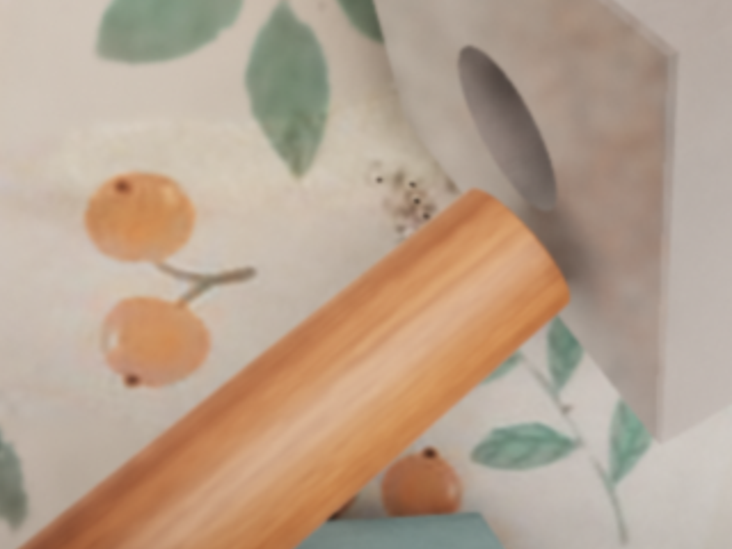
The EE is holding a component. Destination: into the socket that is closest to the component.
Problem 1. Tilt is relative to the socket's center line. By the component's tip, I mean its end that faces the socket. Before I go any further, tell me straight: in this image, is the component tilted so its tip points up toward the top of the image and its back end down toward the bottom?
Yes

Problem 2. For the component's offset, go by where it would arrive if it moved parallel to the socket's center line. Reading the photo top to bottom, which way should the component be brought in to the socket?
Toward the top

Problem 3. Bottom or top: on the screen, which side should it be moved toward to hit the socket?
top

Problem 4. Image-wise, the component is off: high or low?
Low

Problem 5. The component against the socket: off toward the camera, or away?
away

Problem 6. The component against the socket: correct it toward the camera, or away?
toward the camera
